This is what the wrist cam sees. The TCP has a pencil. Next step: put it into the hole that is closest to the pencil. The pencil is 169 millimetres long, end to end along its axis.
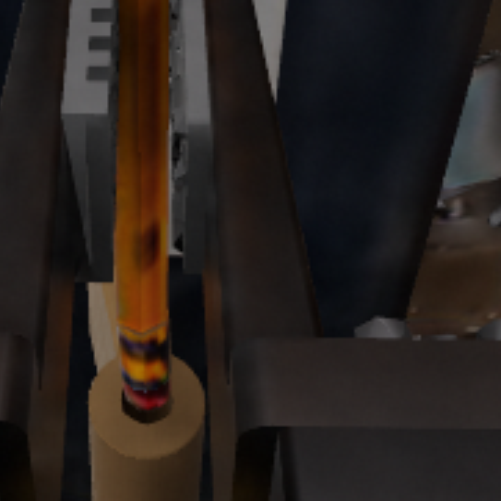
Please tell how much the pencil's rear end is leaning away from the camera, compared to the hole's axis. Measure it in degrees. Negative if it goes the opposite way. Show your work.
Leading end at (147, 395)
50 mm back along its center line: (141, 195)
If it were straight, that would be at (149, 197)
The difference has a component of 2.0 px away from the camera
At about 5.58 px/mm, that's 2.0 / 5.58 = 0.4 mm
Its rear end leans asin(0.4 / 50) = 0° that way
=> 0
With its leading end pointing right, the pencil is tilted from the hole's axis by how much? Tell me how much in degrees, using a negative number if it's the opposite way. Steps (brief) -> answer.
Leading end at (147, 395)
50 mm back along its center line: (141, 195)
If it were straight, that would be at (149, 197)
The difference has a component of 8.3 px left
At about 7.14 px/mm, that's 8.3 / 7.14 = 1.2 mm
Its rear end leans asin(1.2 / 50) = 1° that way, so its leading end points right
=> 1
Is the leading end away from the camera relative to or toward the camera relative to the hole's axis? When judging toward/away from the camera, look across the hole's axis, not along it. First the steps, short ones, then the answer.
Leading end at (147, 395), hole at (146, 400)
Gap along the axis ≈ 12.2 mm
Pushed straight in, it lands at (146, 434)
Its miss has a component of 33.9 px toward the camera
Scale that way ≈ 5.34 px/mm
Offset = 33.9 / 5.34 = 6.3 mm
=> Toward
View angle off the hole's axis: 31°
